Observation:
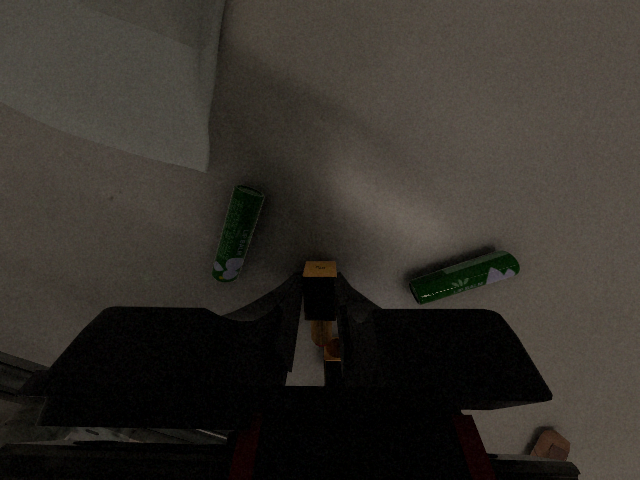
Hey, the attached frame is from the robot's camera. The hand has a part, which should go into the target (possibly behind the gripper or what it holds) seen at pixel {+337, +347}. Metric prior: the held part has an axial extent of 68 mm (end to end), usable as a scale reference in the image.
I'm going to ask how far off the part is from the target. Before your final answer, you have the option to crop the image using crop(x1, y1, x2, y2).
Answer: crop(280, 270, 390, 380)
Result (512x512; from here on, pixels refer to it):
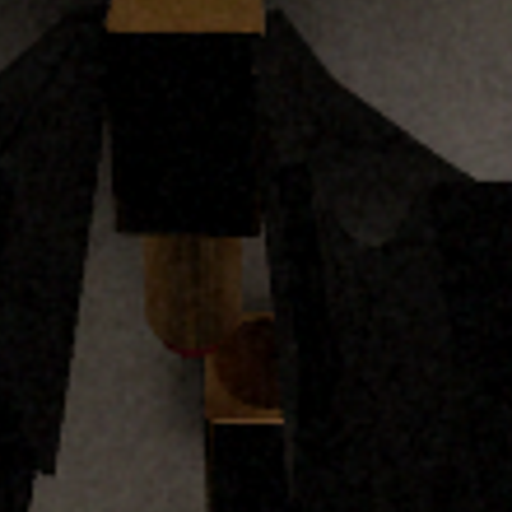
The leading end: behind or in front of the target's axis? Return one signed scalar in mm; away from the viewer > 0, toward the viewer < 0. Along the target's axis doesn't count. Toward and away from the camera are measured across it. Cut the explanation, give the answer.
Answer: -2
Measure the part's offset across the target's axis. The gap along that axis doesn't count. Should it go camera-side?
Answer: No.
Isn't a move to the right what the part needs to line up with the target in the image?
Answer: Yes
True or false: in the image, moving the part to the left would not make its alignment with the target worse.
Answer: False
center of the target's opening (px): (266, 361)
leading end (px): (193, 329)
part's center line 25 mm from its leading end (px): (191, 217)
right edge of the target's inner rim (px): (320, 362)
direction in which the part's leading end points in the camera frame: [0.02, 0.94, 0.35]
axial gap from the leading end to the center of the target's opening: 10 mm
